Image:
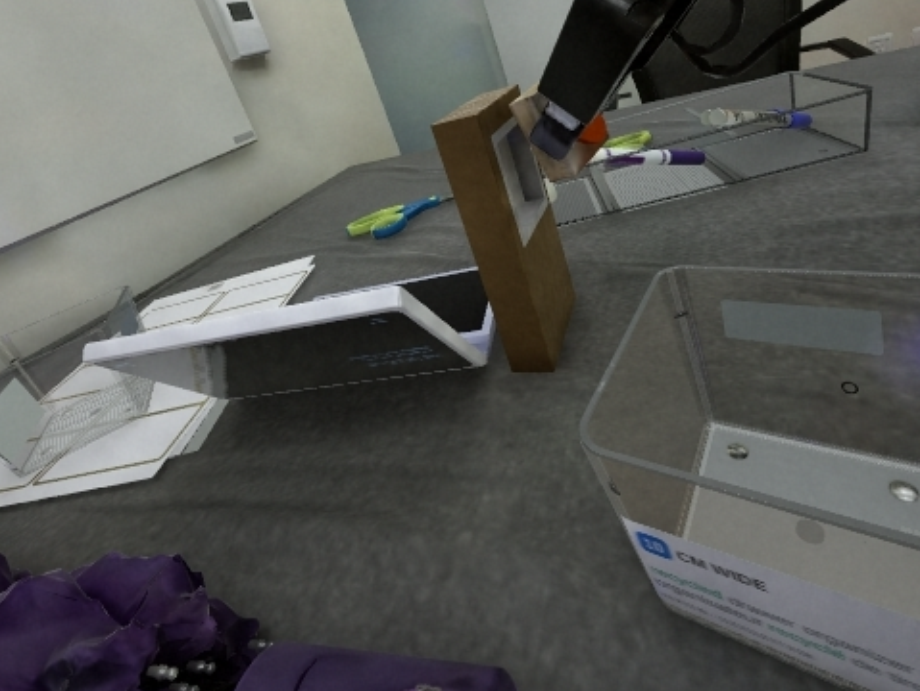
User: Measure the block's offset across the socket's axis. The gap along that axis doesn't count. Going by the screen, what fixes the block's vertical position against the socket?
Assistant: Bring it lower

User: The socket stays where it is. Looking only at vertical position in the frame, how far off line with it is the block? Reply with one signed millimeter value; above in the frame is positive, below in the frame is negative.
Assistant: +24 mm

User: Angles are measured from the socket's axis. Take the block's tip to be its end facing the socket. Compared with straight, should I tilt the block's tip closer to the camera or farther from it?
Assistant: Closer to the camera.

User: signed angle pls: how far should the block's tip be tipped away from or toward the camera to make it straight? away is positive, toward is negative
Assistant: -21°

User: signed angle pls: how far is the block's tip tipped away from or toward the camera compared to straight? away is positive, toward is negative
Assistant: +21°

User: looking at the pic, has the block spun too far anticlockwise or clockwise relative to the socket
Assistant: anticlockwise

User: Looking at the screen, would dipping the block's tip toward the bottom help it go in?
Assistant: No

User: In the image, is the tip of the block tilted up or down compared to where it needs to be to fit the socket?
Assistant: down
